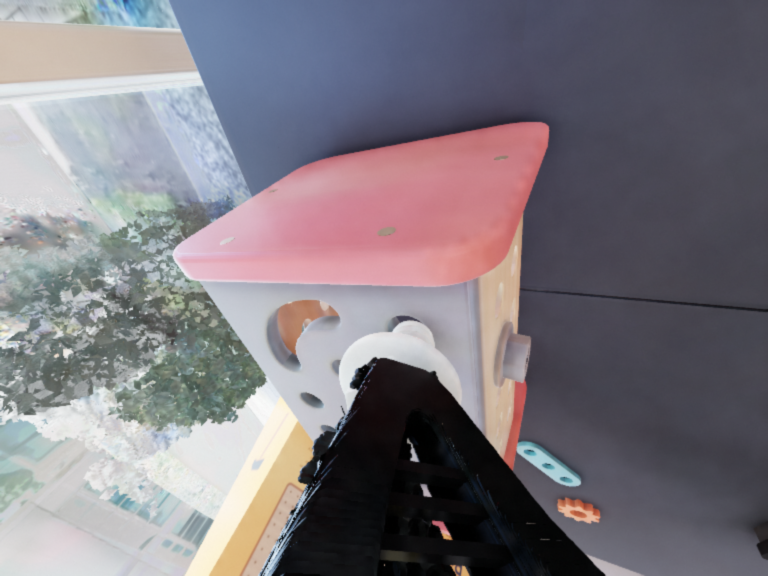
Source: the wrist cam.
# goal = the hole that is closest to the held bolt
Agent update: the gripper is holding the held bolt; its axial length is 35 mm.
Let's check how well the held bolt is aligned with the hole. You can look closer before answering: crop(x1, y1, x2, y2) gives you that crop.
crop(370, 300, 470, 400)
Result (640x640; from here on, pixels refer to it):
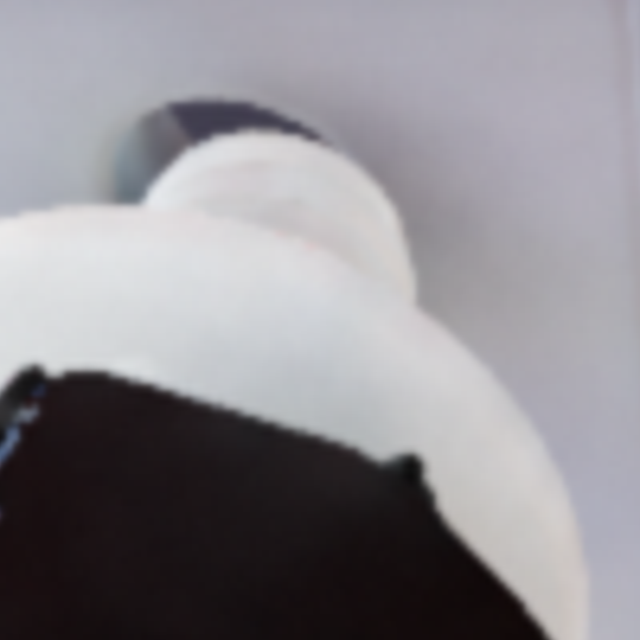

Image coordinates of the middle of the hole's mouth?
(241, 206)

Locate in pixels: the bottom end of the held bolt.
(282, 228)

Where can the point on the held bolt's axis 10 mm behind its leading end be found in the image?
(243, 340)

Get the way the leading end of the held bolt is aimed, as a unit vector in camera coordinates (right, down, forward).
[0.28, -0.41, 0.87]

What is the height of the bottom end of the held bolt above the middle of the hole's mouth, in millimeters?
3

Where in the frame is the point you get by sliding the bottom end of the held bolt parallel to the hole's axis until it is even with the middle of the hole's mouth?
(297, 189)

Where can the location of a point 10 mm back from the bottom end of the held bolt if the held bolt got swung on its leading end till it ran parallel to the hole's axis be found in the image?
(227, 370)

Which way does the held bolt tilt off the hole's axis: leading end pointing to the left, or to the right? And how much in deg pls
1° left

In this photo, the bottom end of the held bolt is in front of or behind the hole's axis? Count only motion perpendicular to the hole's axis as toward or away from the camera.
In front

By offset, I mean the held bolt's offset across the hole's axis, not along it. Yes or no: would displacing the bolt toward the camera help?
No

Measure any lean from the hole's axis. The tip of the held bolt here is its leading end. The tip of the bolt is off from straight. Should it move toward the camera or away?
toward

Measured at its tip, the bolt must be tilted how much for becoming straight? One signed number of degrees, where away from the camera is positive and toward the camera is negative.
-14°

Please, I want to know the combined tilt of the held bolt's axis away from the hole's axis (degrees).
14
